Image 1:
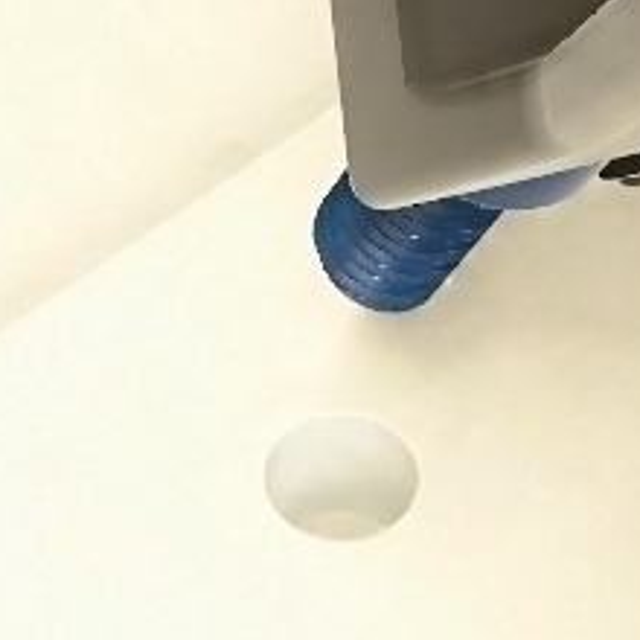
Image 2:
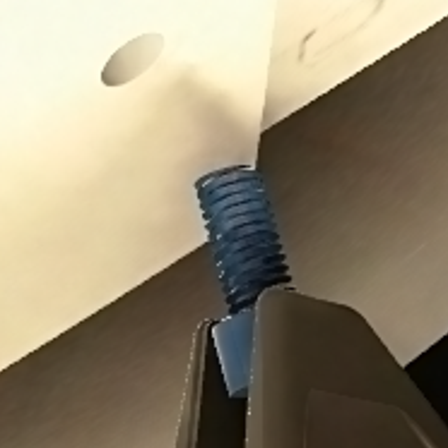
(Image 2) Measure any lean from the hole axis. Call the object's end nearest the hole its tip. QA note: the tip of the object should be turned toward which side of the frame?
Left
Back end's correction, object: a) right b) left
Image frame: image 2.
a
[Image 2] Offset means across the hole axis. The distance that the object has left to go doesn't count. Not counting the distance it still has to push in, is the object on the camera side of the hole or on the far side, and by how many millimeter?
On the far side, 3.6 mm.
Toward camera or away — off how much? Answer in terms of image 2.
3.6 mm away from the camera.
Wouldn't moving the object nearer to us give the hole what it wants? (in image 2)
Yes
